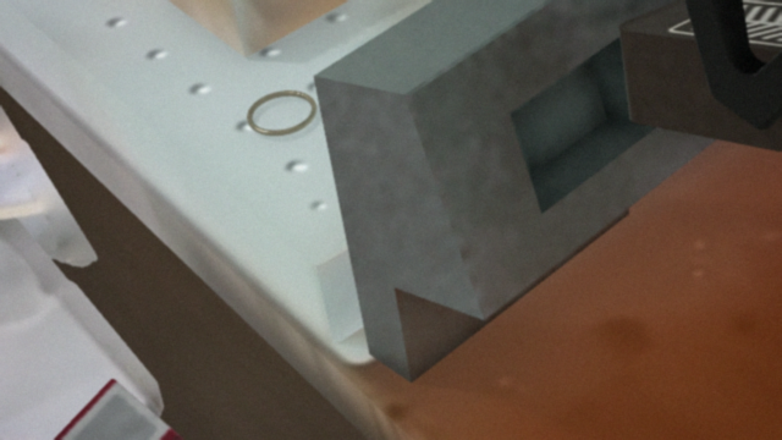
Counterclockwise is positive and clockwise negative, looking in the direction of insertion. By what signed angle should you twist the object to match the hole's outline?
+10.9°
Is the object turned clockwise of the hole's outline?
Yes.
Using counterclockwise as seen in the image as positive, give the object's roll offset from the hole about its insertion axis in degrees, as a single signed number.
-10.9
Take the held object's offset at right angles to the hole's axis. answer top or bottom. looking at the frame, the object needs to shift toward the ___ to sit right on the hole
bottom
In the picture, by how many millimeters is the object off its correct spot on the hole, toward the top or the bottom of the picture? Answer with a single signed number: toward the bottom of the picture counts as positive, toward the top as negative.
-18 mm
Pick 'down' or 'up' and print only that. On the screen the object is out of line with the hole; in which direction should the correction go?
down
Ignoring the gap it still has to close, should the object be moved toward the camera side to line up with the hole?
Yes
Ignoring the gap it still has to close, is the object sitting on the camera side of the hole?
No
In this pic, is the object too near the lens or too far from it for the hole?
Too far
